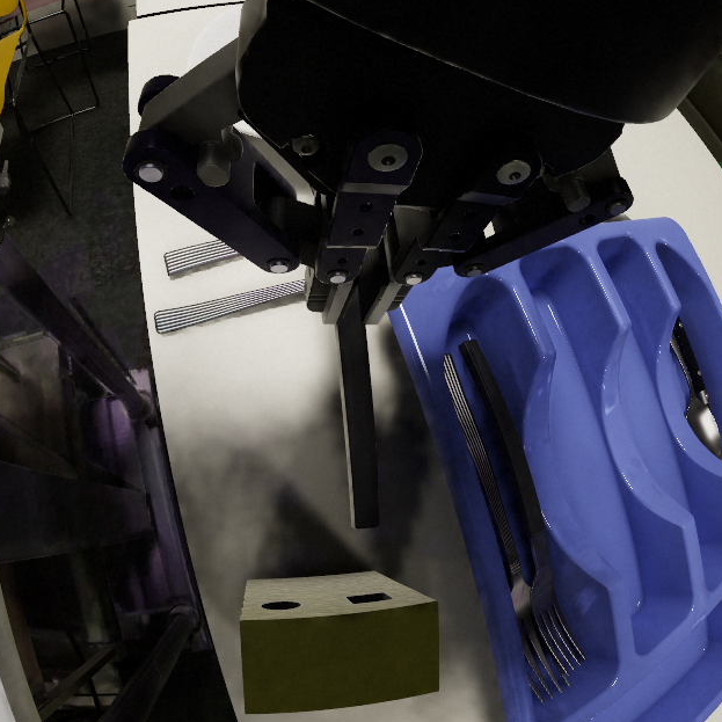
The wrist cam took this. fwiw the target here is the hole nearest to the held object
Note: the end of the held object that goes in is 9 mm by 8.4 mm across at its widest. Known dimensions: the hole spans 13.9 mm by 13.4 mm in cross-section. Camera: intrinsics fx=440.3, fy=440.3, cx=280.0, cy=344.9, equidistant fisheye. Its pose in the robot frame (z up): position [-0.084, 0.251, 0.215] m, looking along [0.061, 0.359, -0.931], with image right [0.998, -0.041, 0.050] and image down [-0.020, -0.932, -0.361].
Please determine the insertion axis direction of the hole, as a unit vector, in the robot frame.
[0.00, -1.00, 0.00]
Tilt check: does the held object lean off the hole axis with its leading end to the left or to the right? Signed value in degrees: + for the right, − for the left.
0
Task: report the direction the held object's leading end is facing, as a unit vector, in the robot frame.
[0.00, -1.00, -0.02]
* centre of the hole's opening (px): [369, 598]
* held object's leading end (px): [365, 527]
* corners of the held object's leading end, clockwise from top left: [351, 527], [374, 525], [380, 527], [355, 529]
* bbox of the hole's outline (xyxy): [345, 592, 393, 604]
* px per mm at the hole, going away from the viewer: 0.6
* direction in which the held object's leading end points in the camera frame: [0.04, 0.94, -0.34]
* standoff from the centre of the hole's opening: 26 mm
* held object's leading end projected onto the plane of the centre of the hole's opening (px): [368, 598]
